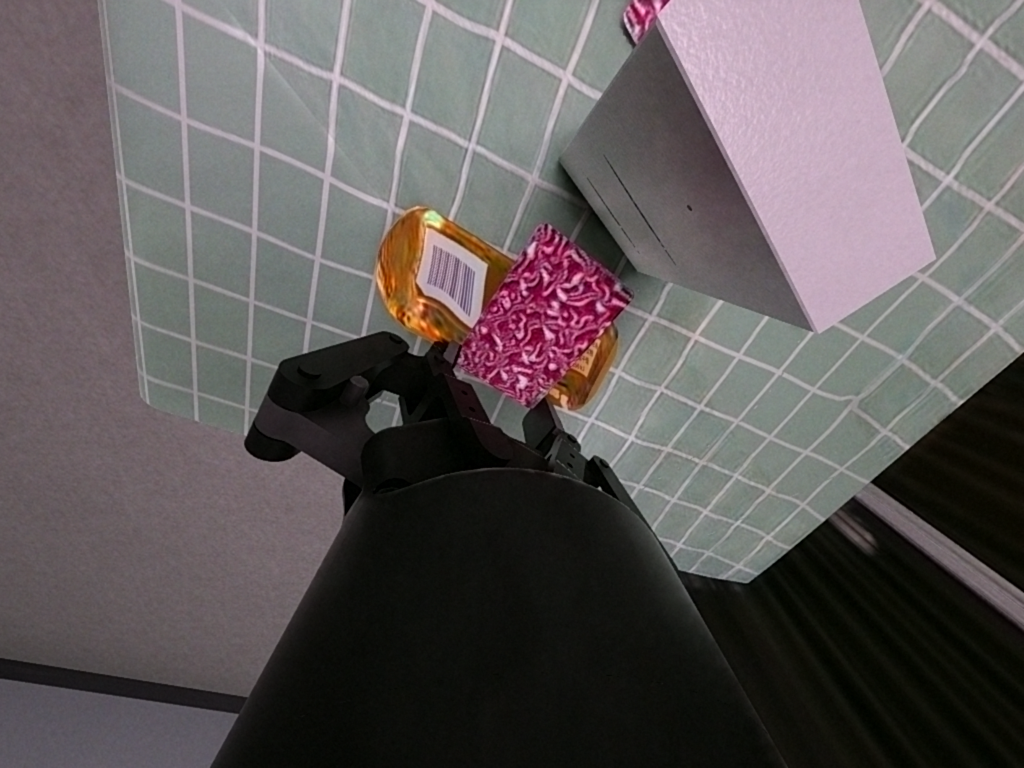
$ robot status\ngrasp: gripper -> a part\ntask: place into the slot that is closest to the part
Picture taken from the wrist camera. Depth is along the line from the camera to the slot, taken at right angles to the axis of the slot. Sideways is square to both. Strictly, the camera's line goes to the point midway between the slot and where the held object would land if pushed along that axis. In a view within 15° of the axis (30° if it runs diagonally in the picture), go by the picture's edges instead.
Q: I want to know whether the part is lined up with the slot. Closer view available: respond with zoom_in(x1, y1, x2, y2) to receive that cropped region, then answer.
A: zoom_in(360, 70, 720, 430)
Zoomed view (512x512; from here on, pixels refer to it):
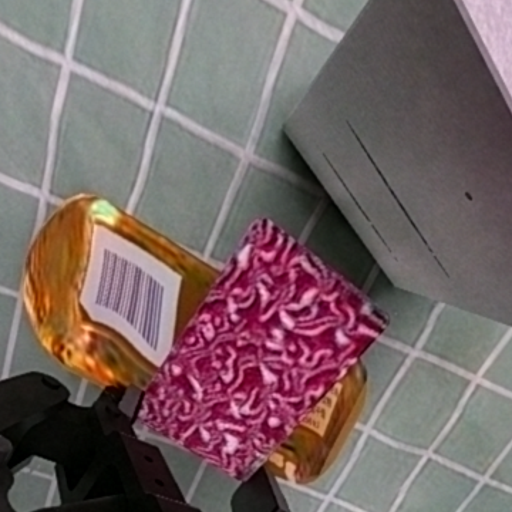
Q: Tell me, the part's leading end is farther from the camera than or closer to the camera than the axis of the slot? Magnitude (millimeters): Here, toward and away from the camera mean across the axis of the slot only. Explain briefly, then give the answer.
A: Leading end at (330, 267), slot at (399, 203)
Gap along the axis ≈ 25.7 mm
Pushed straight in, it lands at (398, 205)
Its miss has a component of 2.1 px farther from the camera
Scale that way ≈ 1.08 px/mm
Offset = 2.1 / 1.08 = 1.9 mm
So: Farther, 1.9 mm
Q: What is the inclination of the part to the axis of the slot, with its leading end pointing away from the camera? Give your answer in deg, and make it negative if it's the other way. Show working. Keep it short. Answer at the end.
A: If it were straight, the part would be seen about 83° from end-on
It's seen about 93° from end-on
Its rear end leans 93 - 83 = 10° farther from the camera, so its leading end points closer to the camera
So: -10
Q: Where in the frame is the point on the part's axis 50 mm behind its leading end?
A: (240, 384)
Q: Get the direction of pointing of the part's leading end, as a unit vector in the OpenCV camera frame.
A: [0.55, -0.69, -0.47]
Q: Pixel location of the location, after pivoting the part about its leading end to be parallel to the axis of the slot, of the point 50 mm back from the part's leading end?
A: (216, 370)
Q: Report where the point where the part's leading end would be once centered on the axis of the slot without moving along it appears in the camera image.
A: (330, 266)
